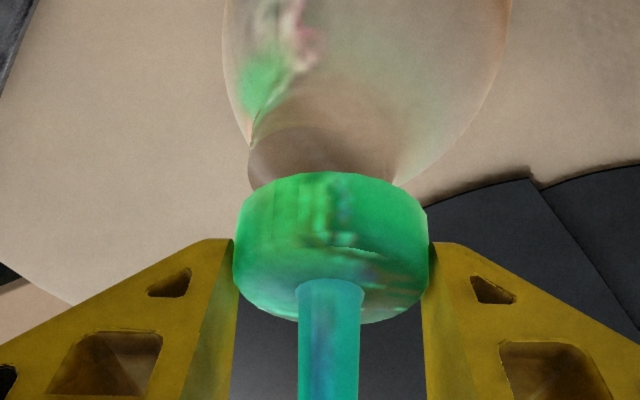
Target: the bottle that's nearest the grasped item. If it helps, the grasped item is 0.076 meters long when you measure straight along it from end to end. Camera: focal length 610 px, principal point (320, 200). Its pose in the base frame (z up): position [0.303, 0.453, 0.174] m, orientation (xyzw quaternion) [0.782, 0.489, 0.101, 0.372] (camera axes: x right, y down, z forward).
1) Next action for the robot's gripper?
Swing the grasped item's back end 11° to the left and 10° toward the viewer, pivoting on its leading end. Move the grasped item 4.9 mm to the left and 3.0 mm toward the viewer. Then push it straight on.

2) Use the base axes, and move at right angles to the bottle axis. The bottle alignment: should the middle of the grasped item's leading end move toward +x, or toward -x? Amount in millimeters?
-x, 5.5 mm

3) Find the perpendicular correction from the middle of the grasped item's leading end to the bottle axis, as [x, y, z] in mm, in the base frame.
[-5.5, -1.6, 0.0]

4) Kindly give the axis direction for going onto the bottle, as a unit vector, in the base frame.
[0.00, 0.00, -1.00]

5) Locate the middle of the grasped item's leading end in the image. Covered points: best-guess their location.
(332, 224)

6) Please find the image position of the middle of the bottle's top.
(314, 183)

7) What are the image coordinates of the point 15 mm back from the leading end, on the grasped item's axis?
(329, 306)

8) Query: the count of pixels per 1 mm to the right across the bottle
5.8

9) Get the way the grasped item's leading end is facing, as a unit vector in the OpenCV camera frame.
[0.04, -0.83, 0.56]

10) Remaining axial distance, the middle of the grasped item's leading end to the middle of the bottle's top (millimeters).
5.2 mm

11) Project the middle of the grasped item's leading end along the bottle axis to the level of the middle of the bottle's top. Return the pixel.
(338, 203)

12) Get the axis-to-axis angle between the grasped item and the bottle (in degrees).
15°
